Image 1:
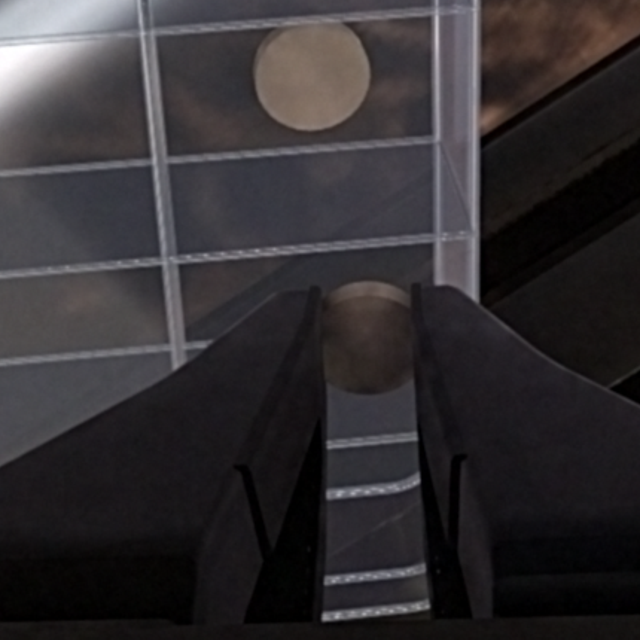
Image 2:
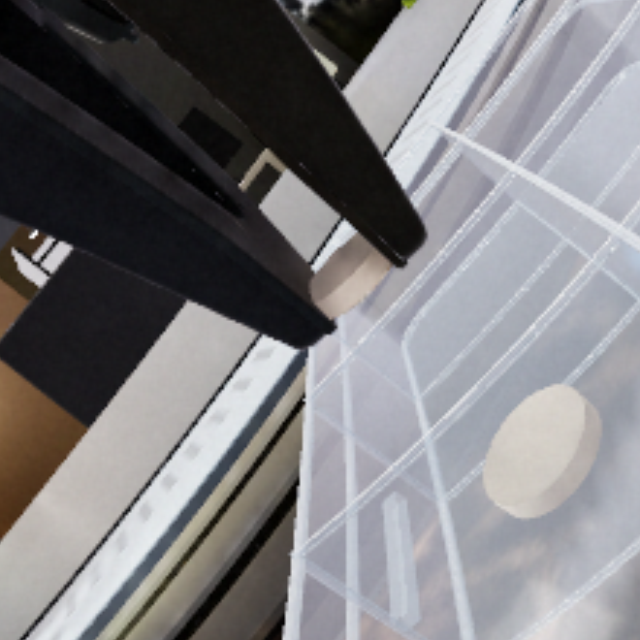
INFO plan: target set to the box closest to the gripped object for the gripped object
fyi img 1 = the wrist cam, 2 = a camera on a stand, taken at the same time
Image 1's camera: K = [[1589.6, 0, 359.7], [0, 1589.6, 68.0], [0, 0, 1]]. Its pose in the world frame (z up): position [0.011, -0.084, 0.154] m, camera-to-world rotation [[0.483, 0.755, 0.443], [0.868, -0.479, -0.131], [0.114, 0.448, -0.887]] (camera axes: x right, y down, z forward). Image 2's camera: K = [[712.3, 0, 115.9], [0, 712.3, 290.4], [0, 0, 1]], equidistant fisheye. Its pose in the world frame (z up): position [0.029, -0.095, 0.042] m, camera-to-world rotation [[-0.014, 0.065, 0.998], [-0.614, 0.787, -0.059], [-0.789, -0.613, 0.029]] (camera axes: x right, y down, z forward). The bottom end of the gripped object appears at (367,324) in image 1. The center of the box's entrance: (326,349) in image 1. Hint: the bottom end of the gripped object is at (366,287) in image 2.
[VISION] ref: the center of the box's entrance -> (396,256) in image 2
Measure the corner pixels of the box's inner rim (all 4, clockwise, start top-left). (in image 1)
(169,264), (471,237), (470,428), (188,455)

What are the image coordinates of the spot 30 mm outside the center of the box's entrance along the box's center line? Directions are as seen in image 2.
(183,88)

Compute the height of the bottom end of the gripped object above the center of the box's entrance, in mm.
1.2

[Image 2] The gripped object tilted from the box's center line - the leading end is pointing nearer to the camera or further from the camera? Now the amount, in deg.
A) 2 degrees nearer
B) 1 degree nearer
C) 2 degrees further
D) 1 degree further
C

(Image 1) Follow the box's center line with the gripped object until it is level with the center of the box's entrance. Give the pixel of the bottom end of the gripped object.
(366,317)

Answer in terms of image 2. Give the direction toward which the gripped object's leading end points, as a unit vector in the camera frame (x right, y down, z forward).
[0.73, 0.68, 0.03]

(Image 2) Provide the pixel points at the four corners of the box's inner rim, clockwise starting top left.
(461,142), (510,170), (309,397), (313,317)

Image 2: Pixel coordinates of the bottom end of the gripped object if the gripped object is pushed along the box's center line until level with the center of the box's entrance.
(374,294)

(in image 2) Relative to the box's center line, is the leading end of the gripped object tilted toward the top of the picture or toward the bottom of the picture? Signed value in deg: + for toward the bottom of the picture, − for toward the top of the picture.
6

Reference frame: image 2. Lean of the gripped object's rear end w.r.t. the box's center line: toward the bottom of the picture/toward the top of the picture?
Up

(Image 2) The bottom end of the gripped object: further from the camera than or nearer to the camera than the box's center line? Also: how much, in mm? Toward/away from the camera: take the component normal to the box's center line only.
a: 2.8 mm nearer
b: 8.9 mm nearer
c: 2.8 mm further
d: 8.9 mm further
a

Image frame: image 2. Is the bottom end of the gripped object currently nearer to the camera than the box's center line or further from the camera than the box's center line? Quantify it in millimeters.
2.8 mm nearer

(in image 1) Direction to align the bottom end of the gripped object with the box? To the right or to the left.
Left

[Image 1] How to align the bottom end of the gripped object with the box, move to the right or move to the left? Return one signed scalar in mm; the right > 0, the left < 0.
-4.6
